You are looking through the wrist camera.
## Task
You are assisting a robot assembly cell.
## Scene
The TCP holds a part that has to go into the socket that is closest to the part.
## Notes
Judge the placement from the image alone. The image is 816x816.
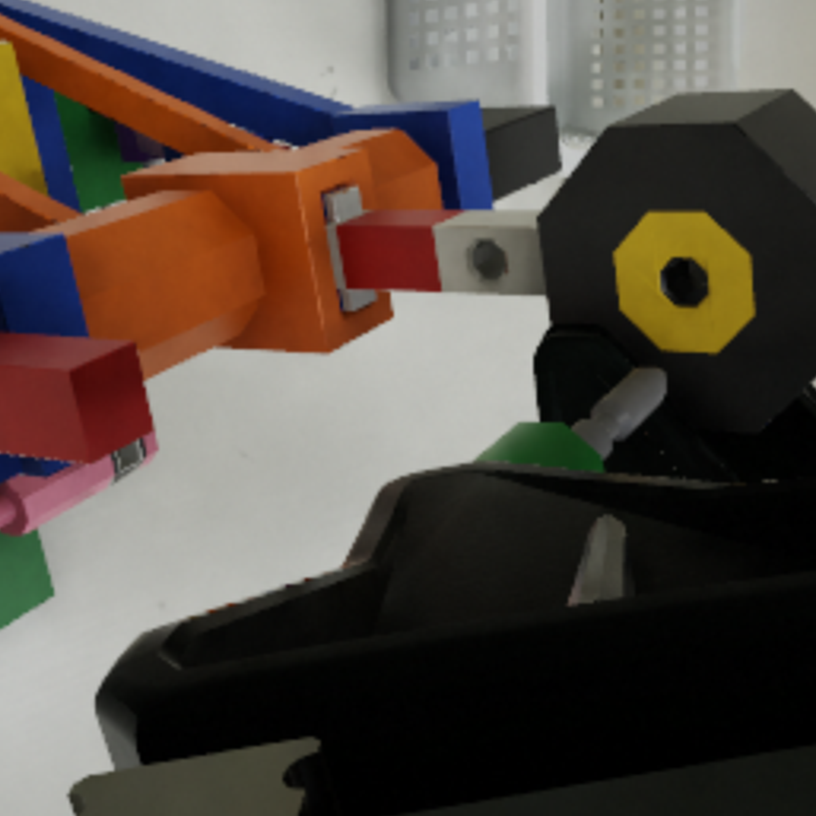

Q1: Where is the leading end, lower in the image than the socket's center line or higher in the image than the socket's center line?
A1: Lower

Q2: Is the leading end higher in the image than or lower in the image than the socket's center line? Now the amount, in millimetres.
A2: 10.9 mm lower

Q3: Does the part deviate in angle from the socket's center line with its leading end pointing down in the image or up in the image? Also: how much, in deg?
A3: 0.3° up
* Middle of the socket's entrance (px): [683, 283]
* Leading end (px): [657, 376]
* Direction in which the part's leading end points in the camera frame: [0.43, -0.35, 0.83]
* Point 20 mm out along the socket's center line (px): [628, 327]
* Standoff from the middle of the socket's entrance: 10.7 mm
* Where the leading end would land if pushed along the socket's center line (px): [684, 350]
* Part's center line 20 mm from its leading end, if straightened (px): [598, 431]
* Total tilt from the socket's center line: 0.5°
